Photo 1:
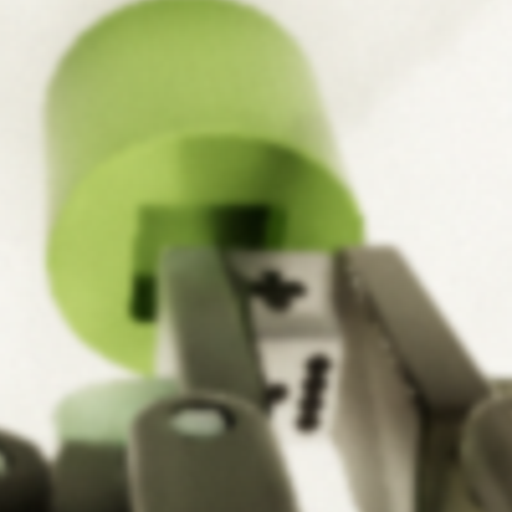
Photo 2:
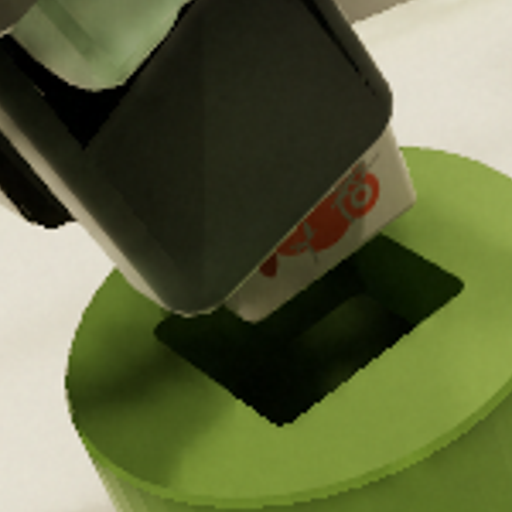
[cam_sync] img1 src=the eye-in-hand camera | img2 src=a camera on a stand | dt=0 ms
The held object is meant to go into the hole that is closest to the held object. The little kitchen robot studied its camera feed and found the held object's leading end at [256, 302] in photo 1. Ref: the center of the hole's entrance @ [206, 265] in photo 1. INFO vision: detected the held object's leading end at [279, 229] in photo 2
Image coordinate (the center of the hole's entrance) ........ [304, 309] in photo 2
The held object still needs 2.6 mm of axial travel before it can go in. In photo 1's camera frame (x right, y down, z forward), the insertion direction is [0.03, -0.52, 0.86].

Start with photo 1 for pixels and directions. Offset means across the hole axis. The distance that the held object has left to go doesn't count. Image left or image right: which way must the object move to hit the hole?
Image left
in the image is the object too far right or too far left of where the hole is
too far right
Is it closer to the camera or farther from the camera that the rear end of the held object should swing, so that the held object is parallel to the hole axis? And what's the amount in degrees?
farther, 0.2 degrees
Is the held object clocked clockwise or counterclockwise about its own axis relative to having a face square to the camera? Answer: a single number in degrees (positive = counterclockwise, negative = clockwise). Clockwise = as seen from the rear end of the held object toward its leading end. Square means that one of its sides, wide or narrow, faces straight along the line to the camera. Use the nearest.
-16.9
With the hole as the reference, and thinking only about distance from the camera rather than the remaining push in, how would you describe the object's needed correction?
Closer to the camera
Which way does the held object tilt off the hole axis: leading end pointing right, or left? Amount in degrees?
left, 0.6 degrees
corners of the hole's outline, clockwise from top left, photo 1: [138, 203], [288, 206], [271, 325], [128, 322]
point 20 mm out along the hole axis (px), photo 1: [226, 381]
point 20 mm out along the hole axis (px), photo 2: [217, 93]
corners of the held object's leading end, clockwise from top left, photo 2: [139, 252], [301, 135], [426, 205], [255, 333]
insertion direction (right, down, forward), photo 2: [0.37, 0.73, 0.57]
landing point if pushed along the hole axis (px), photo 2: [289, 256]
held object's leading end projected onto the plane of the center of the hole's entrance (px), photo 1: [253, 287]
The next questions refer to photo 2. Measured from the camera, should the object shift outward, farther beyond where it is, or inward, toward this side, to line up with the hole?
Inward
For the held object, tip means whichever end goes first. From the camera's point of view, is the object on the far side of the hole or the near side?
The far side
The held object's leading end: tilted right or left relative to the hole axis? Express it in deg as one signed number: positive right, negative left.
+0.6
